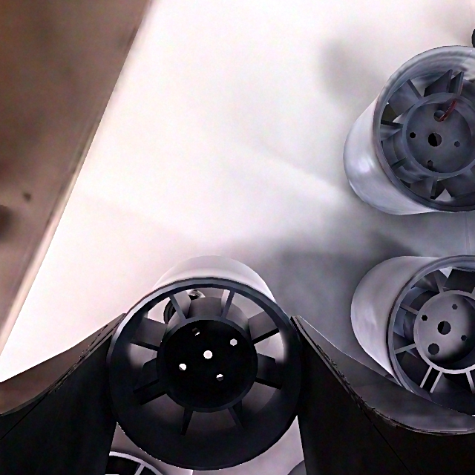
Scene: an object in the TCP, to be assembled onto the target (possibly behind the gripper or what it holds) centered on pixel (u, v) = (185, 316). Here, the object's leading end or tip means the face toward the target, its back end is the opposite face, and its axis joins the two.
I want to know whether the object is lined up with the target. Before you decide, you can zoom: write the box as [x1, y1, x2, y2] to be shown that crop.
[70, 200, 300, 430]
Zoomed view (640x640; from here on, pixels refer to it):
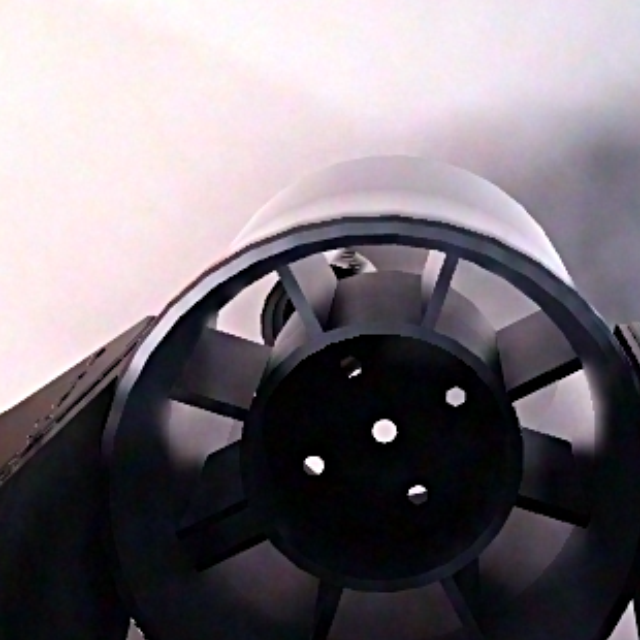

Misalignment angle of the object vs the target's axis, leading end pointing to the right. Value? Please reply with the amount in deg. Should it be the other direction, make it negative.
-1

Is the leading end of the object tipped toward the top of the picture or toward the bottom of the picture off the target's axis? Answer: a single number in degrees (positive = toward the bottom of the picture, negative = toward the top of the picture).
-7

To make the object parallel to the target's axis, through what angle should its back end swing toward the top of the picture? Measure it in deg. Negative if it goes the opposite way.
7

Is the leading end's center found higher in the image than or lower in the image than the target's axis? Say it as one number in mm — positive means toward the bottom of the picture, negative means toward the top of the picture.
0.5

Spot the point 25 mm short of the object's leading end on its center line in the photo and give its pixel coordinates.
(387, 401)

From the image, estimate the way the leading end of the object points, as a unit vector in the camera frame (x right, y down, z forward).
[-0.03, -0.12, 0.99]

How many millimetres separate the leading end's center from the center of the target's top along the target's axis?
Can't tell exactly from nearly end-on: about 0 to 14 mm. A look from the side would settle it.

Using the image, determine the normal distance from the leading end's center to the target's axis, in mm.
10.9
